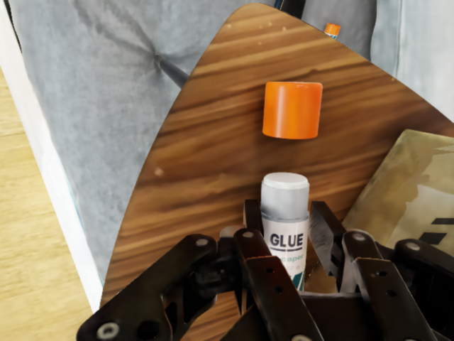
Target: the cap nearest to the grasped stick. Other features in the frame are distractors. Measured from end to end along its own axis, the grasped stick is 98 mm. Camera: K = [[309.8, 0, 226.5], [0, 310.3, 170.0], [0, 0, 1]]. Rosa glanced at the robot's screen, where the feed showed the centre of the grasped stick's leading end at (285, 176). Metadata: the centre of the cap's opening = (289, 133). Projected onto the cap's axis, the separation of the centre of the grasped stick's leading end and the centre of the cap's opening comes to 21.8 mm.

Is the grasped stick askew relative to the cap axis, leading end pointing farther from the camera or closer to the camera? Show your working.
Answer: Leading end at (285, 176)
30 mm back along its center line: (282, 230)
If it were straight, that would be at (281, 229)
The difference has a component of 1.2 px closer to the camera
At about 0.85 px/mm, that's 1.2 / 0.85 = 1.4 mm
Its back end leans asin(1.4 / 30) = 3° that way, so its leading end points farther from the camera
So: farther
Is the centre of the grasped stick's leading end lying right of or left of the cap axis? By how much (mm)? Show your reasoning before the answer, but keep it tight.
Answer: Leading end at (285, 176), cap at (289, 133)
Gap along the axis ≈ 21.8 mm
Pushed straight in, it lands at (289, 135)
Its miss has a component of 0.5 px left
Scale that way ≈ 2.03 px/mm
Offset = 0.5 / 2.03 = 0.2 mm
So: left, 0.2 mm
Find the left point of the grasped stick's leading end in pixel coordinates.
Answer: (263, 175)
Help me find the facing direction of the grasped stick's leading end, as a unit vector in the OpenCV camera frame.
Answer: [0.01, -0.97, -0.24]
